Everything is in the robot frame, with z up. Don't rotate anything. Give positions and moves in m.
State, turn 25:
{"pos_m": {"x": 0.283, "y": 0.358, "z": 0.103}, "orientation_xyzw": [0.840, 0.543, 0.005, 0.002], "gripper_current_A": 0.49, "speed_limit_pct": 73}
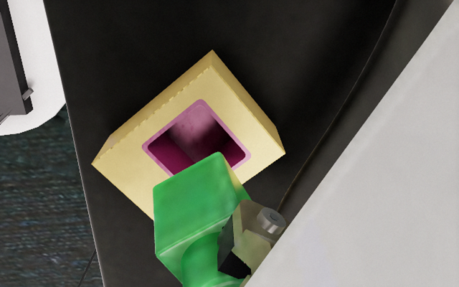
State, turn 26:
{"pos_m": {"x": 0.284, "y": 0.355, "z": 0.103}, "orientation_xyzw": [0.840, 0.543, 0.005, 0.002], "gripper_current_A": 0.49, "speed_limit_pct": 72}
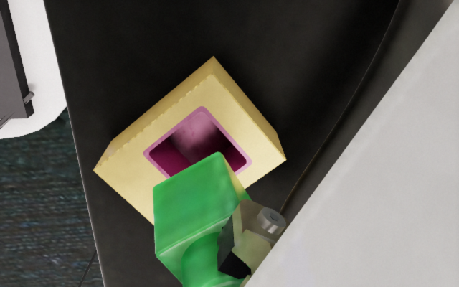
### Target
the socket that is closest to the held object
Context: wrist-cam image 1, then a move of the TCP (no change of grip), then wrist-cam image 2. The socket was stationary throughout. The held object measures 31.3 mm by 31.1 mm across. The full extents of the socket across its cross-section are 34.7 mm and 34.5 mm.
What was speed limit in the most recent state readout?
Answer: 72%

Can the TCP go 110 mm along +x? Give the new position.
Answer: {"x": 0.394, "y": 0.355, "z": 0.103}

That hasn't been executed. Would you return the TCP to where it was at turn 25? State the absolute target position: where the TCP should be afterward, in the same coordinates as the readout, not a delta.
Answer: {"x": 0.283, "y": 0.358, "z": 0.103}

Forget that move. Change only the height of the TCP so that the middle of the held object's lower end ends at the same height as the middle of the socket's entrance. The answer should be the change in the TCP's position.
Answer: {"x": 0.000, "y": 0.000, "z": -0.030}
